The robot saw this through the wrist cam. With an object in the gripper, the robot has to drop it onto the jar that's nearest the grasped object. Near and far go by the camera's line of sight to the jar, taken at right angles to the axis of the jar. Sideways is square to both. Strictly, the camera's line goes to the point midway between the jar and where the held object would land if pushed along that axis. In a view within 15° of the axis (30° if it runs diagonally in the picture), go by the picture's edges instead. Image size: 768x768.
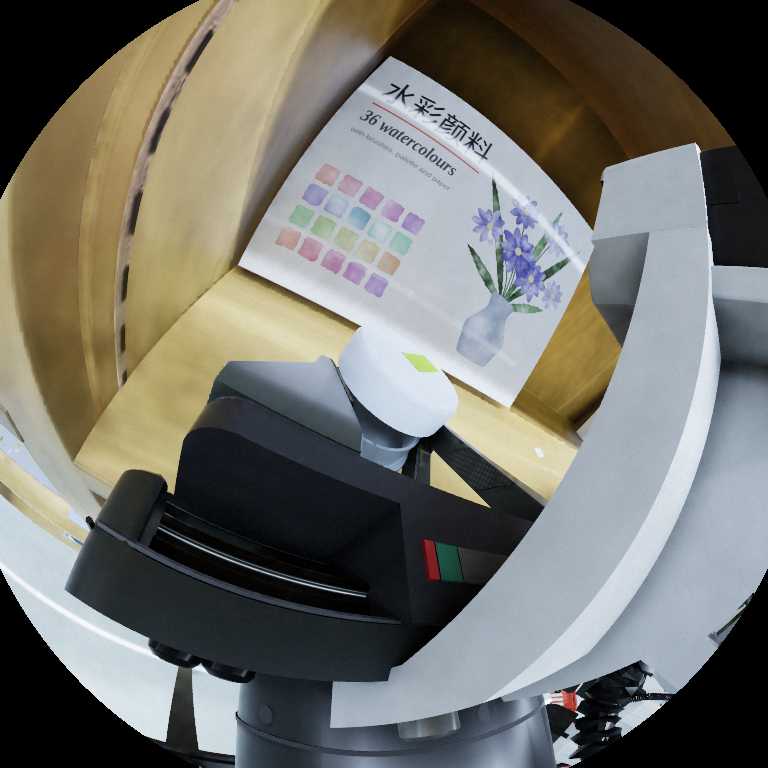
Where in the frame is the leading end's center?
[389, 390]
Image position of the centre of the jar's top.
[378, 403]
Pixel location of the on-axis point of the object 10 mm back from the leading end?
[405, 371]
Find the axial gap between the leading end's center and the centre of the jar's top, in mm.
4 mm
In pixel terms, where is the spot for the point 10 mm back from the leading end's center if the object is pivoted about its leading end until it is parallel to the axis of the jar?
[405, 372]
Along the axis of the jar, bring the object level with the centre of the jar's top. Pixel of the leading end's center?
[384, 395]
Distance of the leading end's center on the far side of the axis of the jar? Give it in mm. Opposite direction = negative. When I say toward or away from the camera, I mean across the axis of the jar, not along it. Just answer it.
+6
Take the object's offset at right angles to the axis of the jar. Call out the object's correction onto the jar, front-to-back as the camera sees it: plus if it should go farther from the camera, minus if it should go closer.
-6 mm
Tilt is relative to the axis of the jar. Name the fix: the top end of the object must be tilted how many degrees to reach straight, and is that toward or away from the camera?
8 degrees toward the camera
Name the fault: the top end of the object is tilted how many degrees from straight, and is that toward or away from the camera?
8 degrees away from the camera
